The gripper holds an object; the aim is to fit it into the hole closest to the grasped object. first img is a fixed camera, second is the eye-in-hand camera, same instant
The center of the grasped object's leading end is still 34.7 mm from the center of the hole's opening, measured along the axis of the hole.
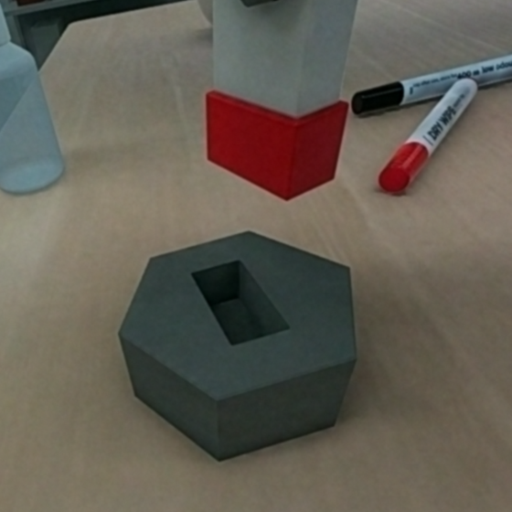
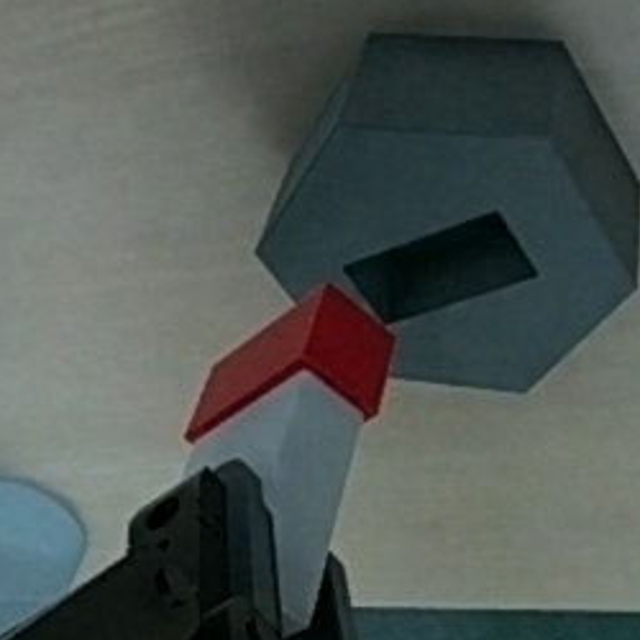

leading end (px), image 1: (265, 169)
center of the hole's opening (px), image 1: (236, 298)
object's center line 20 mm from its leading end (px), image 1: (271, 100)
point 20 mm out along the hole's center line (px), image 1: (236, 249)
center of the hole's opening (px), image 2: (437, 271)
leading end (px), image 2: (301, 351)
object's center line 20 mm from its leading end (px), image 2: (277, 424)
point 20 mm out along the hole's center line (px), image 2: (424, 333)
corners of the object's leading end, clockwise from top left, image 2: (211, 364), (329, 278), (400, 336), (277, 414)
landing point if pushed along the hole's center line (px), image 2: (337, 241)
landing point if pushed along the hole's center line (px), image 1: (259, 259)

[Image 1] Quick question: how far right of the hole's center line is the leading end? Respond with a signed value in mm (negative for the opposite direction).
8

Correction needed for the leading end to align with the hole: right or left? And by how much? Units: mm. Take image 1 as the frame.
8 mm left

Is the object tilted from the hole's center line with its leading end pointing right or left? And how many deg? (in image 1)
1° left

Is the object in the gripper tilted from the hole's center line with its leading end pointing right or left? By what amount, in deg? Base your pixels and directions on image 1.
1° left

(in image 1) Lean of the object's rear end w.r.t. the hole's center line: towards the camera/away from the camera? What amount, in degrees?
0°

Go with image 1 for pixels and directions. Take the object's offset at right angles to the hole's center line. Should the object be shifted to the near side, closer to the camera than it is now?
Yes

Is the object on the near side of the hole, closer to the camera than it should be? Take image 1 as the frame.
No

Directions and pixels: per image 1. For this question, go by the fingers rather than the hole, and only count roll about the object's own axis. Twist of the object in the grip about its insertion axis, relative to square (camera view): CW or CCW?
CCW

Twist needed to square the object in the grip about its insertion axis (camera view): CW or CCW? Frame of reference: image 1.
CW

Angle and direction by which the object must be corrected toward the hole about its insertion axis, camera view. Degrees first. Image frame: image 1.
15° clockwise

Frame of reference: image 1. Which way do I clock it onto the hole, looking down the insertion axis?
Clockwise

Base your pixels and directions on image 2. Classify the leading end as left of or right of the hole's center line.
left

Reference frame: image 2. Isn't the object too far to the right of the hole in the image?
No
